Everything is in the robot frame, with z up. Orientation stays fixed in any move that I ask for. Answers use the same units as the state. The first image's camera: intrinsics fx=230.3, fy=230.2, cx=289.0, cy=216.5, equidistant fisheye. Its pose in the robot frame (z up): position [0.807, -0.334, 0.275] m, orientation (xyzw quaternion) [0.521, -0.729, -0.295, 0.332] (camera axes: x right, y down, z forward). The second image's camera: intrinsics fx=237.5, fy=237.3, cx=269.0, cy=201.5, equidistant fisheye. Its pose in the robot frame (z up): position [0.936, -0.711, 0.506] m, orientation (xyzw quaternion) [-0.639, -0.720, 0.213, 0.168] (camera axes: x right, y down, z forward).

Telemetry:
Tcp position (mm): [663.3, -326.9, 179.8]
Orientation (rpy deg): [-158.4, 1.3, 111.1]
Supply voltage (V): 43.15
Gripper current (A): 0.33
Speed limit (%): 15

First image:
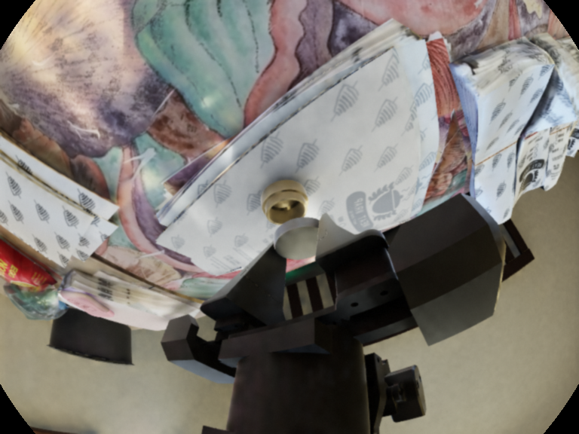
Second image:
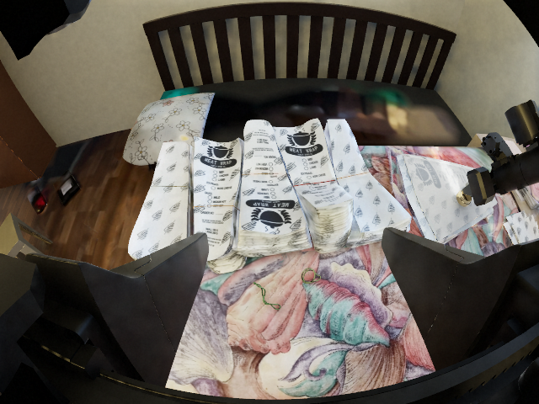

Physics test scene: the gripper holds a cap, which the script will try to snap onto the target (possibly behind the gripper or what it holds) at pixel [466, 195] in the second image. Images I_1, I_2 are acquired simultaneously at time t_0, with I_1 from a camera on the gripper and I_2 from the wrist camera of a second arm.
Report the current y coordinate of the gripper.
-326.9
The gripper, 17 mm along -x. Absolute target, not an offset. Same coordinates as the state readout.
[646.3, -326.9, 179.8]
